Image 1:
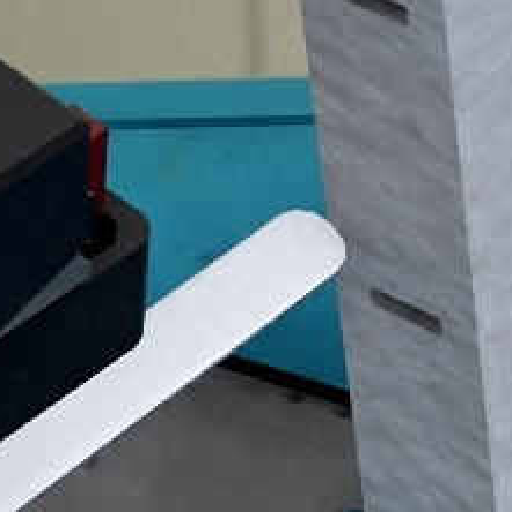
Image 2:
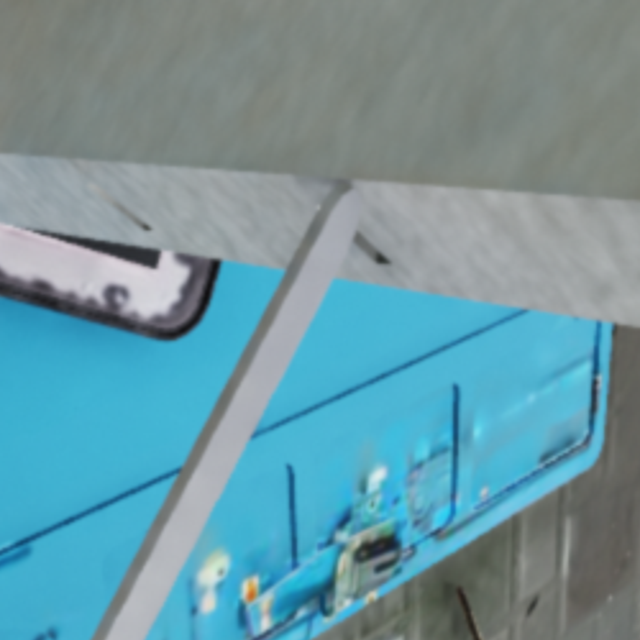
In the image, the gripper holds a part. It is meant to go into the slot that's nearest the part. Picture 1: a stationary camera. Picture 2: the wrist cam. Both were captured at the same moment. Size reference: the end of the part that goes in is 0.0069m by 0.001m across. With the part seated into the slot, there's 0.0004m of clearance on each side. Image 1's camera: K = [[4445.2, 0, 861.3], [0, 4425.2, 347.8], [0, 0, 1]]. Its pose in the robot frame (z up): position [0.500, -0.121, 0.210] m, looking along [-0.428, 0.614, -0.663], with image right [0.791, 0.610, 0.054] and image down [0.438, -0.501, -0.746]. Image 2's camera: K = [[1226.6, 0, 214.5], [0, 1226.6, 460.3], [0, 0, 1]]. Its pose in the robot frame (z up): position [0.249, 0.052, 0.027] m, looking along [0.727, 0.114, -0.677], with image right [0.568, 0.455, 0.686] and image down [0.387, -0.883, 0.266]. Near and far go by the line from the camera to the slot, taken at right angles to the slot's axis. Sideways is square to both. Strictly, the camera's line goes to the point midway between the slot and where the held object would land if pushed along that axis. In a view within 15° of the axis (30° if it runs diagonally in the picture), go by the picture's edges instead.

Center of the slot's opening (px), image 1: (406, 311)
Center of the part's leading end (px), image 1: (331, 227)
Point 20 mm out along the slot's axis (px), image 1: (236, 436)
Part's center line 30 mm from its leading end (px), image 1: (70, 419)
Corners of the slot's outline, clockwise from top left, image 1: (370, 285), (441, 319), (443, 337), (372, 304)
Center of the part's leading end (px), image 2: (353, 192)
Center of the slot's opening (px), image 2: (355, 236)
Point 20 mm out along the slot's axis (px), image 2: (231, 477)
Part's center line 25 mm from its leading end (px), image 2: (177, 528)
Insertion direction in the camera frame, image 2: [0.46, -0.88, 0.11]
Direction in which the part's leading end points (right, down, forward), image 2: [0.46, -0.88, 0.10]
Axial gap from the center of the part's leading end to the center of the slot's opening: 0.4 mm
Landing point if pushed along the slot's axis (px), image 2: (356, 186)
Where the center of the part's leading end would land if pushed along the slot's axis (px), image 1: (335, 225)
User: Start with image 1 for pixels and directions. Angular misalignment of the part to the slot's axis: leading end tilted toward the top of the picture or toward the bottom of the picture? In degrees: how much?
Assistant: Up, 1 degree
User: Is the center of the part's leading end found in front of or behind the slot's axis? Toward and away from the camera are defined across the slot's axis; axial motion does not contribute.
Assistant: Behind
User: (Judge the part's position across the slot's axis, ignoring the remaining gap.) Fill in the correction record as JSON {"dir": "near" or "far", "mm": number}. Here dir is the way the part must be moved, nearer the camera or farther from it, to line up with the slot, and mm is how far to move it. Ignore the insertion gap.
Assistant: {"dir": "near", "mm": 0.9}
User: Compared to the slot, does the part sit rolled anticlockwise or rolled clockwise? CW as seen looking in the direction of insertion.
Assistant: Clockwise
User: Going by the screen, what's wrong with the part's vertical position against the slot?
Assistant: It's high
